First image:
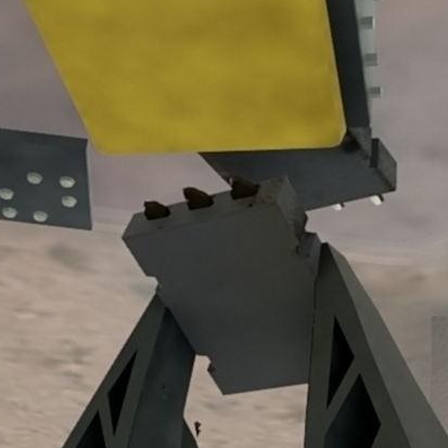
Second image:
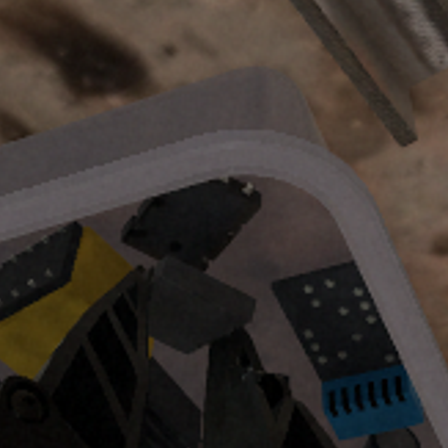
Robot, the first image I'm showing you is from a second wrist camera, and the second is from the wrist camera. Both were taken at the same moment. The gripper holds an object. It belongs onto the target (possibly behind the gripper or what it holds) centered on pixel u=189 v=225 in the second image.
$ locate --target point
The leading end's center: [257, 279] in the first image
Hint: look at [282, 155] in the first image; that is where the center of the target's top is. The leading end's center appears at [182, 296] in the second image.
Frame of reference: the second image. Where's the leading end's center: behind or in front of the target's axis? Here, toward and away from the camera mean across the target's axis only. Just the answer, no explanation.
Behind
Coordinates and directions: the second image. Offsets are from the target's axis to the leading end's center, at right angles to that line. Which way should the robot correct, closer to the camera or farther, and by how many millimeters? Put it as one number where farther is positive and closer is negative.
-2 mm
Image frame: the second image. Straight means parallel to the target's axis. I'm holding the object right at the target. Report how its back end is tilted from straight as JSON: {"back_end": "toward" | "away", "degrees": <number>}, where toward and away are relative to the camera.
{"back_end": "away", "degrees": 18.4}
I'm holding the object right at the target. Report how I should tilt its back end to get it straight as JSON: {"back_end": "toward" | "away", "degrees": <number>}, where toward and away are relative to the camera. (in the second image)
{"back_end": "toward", "degrees": 18.4}
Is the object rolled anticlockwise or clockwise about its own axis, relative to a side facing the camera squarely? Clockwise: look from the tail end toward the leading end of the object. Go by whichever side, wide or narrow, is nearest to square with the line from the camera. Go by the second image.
Clockwise
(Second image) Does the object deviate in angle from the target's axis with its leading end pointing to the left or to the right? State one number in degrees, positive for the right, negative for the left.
+8.9
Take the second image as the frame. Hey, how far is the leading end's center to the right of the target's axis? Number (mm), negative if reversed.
0
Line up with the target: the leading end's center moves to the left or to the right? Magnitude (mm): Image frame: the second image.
0 mm
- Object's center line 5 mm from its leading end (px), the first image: [246, 309]
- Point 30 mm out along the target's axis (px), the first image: [262, 378]
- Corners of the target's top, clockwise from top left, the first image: [159, 116], [306, 72], [397, 192], [262, 223]
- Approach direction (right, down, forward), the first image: [0.10, -0.84, 0.53]
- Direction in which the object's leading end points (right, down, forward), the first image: [0.27, -0.62, 0.74]
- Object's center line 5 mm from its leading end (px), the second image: [175, 319]
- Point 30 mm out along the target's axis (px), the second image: [175, 337]
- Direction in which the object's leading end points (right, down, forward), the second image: [0.25, -0.74, 0.62]
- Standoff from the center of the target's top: 18 mm
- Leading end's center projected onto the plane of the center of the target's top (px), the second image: [190, 231]
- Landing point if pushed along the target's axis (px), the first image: [269, 151]
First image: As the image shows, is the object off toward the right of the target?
No
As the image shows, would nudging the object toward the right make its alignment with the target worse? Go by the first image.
No
